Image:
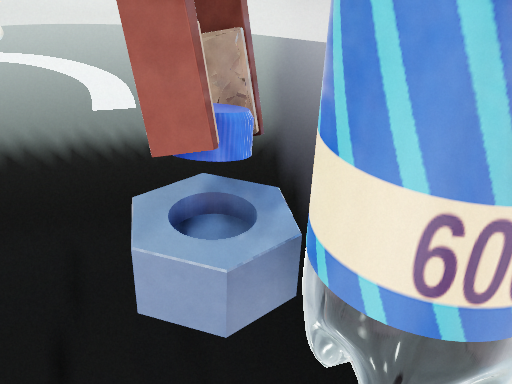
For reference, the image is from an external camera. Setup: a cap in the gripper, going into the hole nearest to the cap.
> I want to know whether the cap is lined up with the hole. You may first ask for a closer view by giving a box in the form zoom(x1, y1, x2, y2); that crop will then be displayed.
zoom(110, 100, 320, 310)
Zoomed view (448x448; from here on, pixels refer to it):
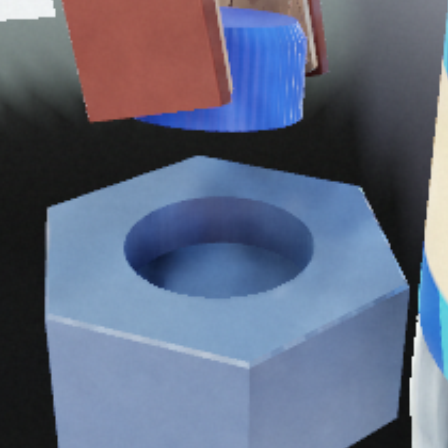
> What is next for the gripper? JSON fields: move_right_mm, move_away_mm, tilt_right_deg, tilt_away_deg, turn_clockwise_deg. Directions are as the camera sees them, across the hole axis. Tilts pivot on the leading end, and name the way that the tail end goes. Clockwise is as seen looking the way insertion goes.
{"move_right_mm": 1.2, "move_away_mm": -15.3, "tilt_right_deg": -3, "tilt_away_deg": -14, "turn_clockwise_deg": 0}
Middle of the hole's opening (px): (219, 243)
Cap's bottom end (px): (211, 111)
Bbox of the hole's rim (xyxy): [123, 196, 314, 297]
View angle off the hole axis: 58 degrees
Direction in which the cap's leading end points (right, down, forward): [-0.07, 0.96, 0.27]
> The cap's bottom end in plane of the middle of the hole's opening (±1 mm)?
No
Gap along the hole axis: 16.7 mm
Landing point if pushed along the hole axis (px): (212, 197)
